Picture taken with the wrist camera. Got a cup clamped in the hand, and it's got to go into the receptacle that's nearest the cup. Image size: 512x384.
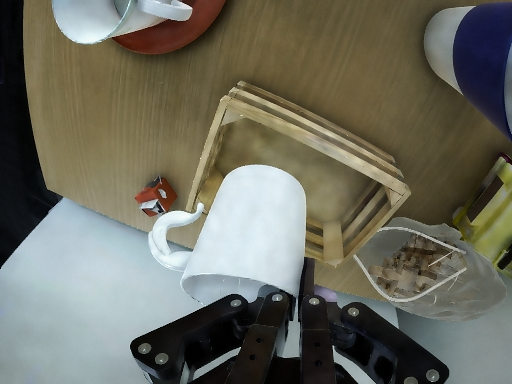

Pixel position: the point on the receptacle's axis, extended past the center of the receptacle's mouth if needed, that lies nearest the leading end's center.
[292, 209]

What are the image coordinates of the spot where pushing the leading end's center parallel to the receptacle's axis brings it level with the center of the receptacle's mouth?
[264, 190]

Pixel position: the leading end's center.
[262, 196]

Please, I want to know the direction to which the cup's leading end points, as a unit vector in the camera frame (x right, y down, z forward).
[0.17, -0.73, 0.66]

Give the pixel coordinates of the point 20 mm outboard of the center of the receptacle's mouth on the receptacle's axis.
[291, 219]

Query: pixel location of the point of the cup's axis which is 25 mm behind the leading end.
[257, 223]

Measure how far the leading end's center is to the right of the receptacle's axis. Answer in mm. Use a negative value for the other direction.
-23.6

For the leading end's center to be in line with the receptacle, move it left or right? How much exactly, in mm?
23.6 mm right

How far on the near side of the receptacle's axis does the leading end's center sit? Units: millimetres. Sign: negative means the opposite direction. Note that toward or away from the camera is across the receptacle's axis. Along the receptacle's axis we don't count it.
7.6

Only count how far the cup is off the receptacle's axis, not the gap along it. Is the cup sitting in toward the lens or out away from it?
in

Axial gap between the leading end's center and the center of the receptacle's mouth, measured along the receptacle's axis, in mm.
8.0 mm

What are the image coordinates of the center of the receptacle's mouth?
[292, 202]

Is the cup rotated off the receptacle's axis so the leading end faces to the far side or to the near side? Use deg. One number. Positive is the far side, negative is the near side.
-10.7

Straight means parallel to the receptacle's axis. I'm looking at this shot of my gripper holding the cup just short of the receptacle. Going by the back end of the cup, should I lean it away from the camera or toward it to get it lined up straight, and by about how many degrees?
Toward the camera, 10.7°
